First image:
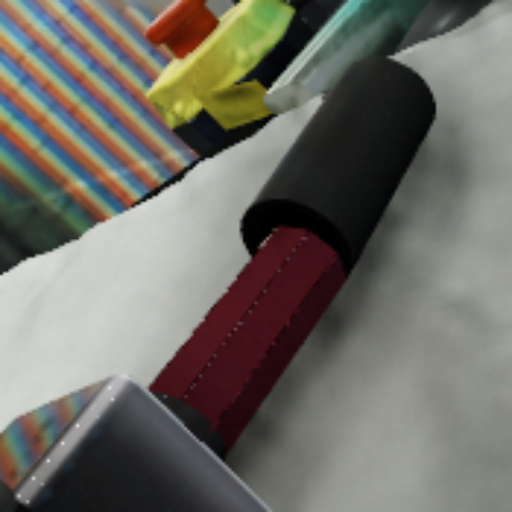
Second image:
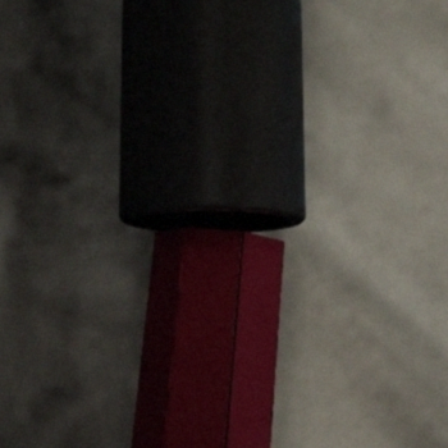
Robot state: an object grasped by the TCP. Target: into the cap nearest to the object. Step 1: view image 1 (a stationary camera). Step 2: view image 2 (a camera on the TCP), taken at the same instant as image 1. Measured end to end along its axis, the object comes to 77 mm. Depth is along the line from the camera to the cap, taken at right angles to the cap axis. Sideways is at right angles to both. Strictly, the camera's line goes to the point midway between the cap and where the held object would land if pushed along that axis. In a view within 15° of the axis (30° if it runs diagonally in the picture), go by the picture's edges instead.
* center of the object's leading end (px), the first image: (305, 260)
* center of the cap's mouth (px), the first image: (296, 246)
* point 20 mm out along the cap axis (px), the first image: (225, 359)
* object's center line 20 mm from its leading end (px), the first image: (219, 375)
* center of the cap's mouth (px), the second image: (214, 222)
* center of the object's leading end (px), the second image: (222, 241)
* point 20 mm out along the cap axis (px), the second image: (213, 446)
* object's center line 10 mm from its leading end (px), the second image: (212, 347)
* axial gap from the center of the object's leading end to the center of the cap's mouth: 1.5 mm
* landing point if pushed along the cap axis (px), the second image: (222, 225)
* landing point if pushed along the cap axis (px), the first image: (310, 252)
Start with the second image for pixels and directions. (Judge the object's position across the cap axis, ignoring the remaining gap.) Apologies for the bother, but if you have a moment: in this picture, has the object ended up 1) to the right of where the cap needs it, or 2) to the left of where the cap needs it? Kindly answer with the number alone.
1
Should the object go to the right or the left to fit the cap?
It should go to the left.
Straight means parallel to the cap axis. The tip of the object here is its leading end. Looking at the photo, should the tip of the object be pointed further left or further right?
It should be pointed further left.
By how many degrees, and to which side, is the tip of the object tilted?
5° to the right
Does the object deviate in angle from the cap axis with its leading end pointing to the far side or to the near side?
far side
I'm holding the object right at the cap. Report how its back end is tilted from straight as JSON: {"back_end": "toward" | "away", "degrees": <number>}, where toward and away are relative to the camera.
{"back_end": "toward", "degrees": 4}
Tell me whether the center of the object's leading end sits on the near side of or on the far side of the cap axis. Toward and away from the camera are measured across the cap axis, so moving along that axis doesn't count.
far side
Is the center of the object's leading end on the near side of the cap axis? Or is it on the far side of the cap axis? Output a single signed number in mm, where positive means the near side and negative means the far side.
-2.0
